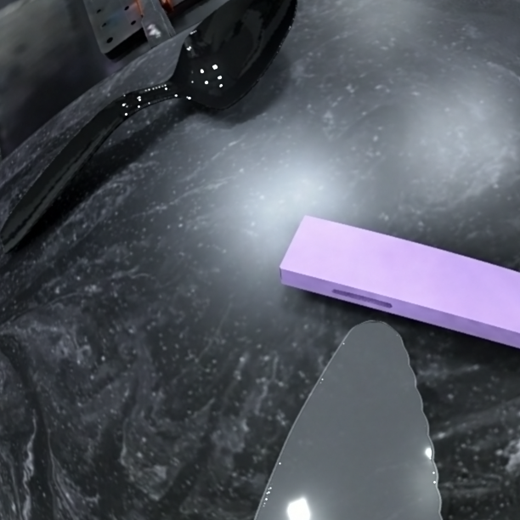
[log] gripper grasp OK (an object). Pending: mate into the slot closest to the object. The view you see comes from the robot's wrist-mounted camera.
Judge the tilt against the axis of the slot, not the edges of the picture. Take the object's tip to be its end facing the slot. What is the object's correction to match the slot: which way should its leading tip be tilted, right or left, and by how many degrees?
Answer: Right, 8 degrees

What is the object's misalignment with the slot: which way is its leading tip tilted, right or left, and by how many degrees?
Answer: Left, 8 degrees

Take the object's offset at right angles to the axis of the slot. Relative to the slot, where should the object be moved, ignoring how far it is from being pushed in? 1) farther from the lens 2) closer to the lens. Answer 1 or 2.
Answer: 2

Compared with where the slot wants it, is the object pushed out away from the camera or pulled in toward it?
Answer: Pushed out
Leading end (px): (377, 320)
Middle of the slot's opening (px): (361, 298)
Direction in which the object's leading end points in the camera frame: [0.13, -0.83, 0.55]
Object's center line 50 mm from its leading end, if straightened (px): (340, 444)
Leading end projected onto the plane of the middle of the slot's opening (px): (381, 307)
